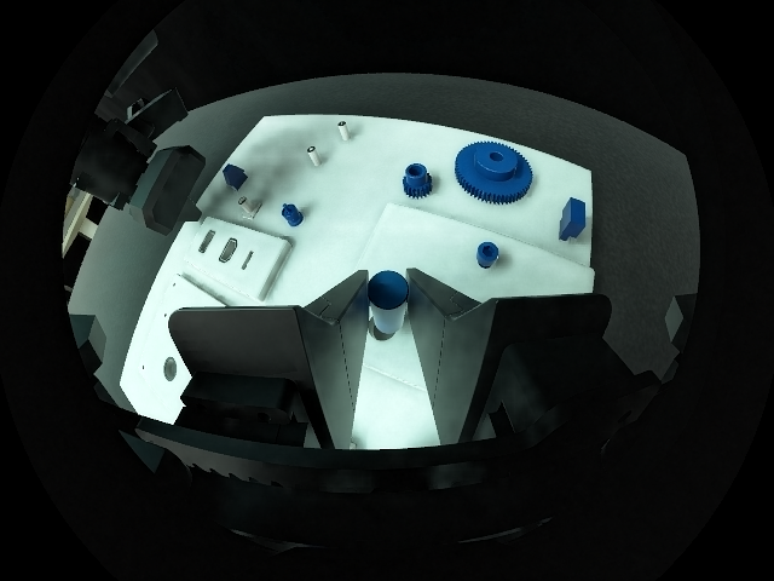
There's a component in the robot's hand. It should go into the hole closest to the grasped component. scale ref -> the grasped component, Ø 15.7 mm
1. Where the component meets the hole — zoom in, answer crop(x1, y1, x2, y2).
crop(320, 250, 450, 380)
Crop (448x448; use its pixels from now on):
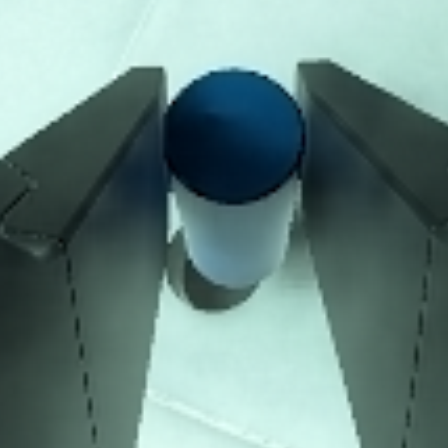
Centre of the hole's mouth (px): (214,261)
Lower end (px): (236,239)
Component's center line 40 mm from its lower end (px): (234,159)
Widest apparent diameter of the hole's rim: 101 px
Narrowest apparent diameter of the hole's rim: 96 px
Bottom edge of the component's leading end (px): (236,288)
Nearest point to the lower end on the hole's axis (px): (205,251)
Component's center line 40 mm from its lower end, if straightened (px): (182,163)
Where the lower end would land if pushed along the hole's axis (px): (244,249)

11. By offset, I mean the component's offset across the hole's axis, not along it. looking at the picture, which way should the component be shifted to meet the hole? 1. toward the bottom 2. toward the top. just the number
1

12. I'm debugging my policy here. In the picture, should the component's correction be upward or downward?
Downward

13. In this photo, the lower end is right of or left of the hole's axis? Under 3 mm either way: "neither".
Right

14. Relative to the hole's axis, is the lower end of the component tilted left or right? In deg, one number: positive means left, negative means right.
9
